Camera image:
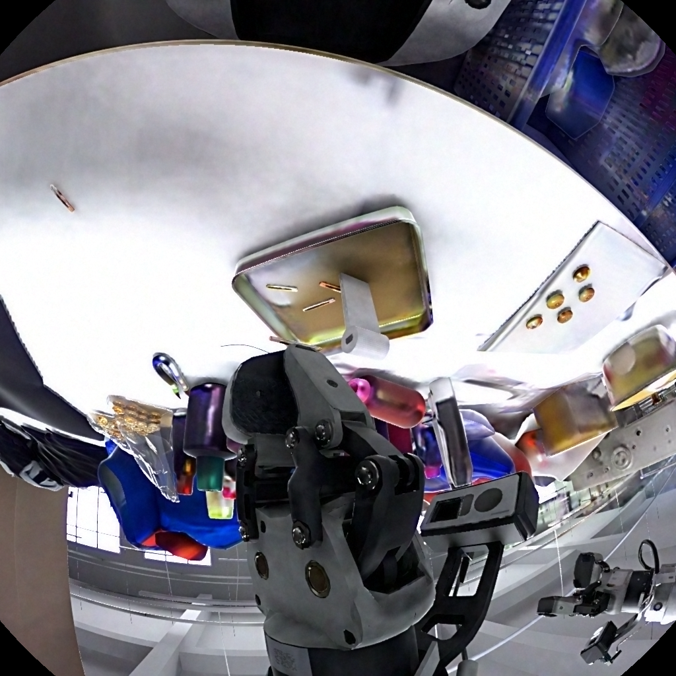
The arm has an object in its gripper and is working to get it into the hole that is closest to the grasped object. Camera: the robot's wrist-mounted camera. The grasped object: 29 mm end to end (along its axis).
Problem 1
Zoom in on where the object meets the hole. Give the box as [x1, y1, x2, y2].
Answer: [220, 290, 360, 430]
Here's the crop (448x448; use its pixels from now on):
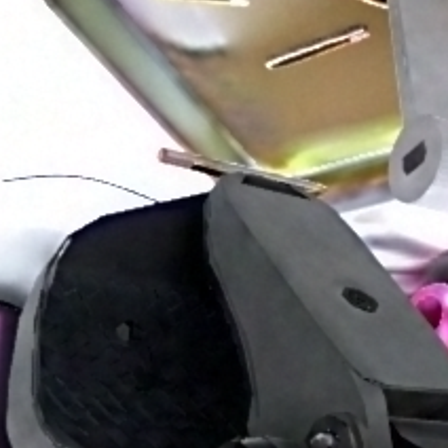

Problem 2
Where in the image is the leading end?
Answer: (324, 193)

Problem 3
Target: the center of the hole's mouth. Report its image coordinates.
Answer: (414, 158)

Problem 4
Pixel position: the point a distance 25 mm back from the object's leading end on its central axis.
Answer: (183, 160)

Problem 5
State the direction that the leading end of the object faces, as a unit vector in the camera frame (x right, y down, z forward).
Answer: [0.77, 0.21, 0.61]

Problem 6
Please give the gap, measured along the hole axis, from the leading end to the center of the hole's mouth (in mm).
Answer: 18.5 mm

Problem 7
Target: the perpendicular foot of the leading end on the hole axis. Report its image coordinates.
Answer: (321, 132)

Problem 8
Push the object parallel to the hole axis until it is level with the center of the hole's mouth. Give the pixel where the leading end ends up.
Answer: (420, 216)

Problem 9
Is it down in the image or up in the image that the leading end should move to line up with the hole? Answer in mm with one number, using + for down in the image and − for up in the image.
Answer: -9.2

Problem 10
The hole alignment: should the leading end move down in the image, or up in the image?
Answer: up

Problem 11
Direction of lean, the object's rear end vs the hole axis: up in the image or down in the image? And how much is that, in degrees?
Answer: 0°

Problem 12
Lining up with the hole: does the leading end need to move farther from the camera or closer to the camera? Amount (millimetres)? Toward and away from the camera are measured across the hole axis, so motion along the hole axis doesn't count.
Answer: farther, 6.2 mm

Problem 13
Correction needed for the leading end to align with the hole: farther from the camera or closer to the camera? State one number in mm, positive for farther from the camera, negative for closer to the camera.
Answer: 6.2

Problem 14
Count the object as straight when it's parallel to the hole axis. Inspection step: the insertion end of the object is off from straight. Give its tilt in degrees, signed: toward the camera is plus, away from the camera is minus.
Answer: -7°

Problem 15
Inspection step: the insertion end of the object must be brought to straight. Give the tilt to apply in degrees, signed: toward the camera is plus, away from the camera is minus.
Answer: 7°
